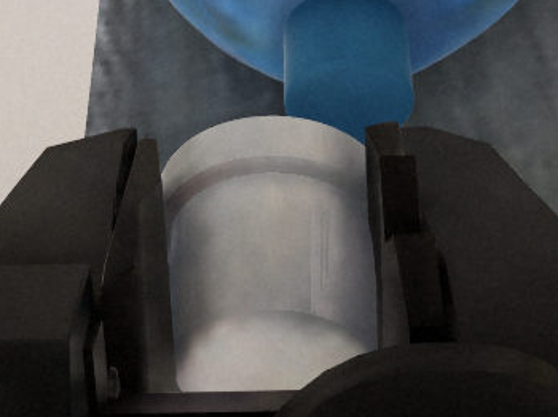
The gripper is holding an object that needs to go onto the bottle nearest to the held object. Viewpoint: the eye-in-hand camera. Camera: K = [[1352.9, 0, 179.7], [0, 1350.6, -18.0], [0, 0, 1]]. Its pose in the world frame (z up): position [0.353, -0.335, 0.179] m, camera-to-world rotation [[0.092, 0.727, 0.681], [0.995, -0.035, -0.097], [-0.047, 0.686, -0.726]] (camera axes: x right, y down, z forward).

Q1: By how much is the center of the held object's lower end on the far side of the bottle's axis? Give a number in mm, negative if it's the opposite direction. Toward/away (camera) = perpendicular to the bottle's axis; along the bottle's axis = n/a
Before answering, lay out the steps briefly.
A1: Leading end at (273, 194), bottle at (349, 105)
Gap along the axis ≈ 15.5 mm
Pushed straight on, it lands at (272, 90)
Its miss has a component of 17.0 px to the near side
Scale that way ≈ 5.59 px/mm
Offset = 17.0 / 5.59 = 3.0 mm
Answer: -3.0

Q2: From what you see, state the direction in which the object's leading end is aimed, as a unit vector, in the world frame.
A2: [0.07, 0.00, -1.00]

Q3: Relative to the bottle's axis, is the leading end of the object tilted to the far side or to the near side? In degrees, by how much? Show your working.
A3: Leading end at (273, 194)
20 mm back along its center line: (273, 346)
If it were straight, that would be at (273, 354)
The difference has a component of 7.5 px to the near side
At about 5.44 px/mm, that's 7.5 / 5.44 = 1.4 mm
Its back end leans asin(1.4 / 20) = 4° that way, so its leading end points to the far side
Answer: far side, 4°

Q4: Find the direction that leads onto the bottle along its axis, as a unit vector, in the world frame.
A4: [0.00, 0.00, -1.00]

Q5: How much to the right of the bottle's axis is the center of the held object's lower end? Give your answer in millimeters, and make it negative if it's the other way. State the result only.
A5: -9.0

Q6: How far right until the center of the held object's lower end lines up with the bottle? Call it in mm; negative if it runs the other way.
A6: 9.0

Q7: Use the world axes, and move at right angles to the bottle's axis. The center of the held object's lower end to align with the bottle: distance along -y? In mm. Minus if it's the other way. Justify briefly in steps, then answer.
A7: Move right ≈ 9.0 mm, along [0.01, 1.00, 0.00]
Move to the far side ≈ 3.0 mm, along [1.00, -0.01, 0.00]
y: 9.0 × 1.0 + 3.0 × -0.01 = 9.0 mm
Answer: -9.0
